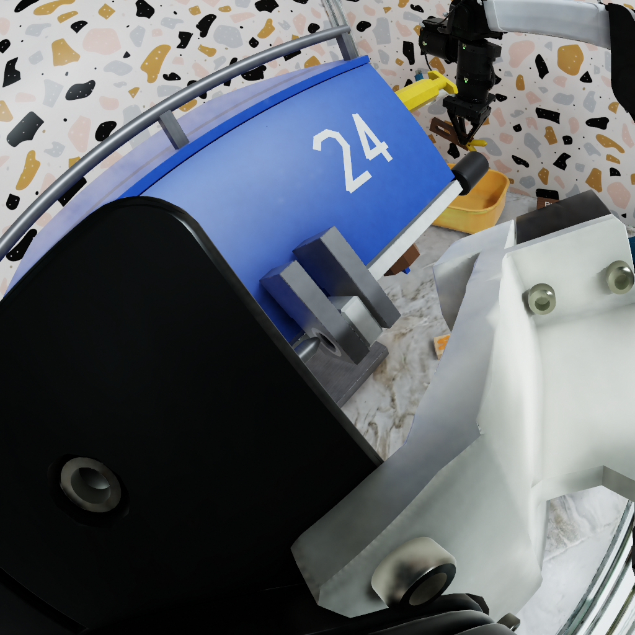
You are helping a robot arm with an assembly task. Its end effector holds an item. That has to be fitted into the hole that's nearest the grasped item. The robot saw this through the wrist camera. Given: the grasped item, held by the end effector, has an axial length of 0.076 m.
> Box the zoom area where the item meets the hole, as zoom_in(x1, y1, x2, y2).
zoom_in(270, 270, 370, 370)
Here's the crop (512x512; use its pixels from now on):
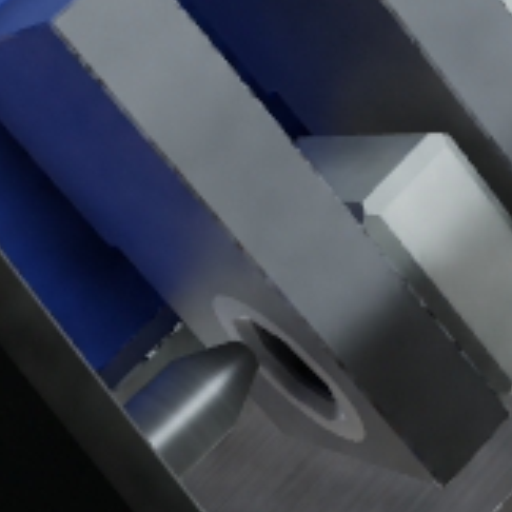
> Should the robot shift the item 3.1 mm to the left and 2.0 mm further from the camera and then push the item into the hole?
Not yet. That move goes the wrong way. Tilt the item's rear end 2 degrees to the right and 5 degrees further from the camera, pivoting on its leading end. Shift the item 3.1 mm to the right and 2.0 mm further from the camera. Then guide it straight in.
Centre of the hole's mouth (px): (288, 368)
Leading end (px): (248, 351)
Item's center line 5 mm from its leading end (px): (202, 394)
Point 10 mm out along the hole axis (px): (199, 460)
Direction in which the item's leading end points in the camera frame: [0.69, -0.63, 0.35]
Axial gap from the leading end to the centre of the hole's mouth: 1.7 mm
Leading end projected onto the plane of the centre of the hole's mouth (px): (262, 336)
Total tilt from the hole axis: 6 degrees
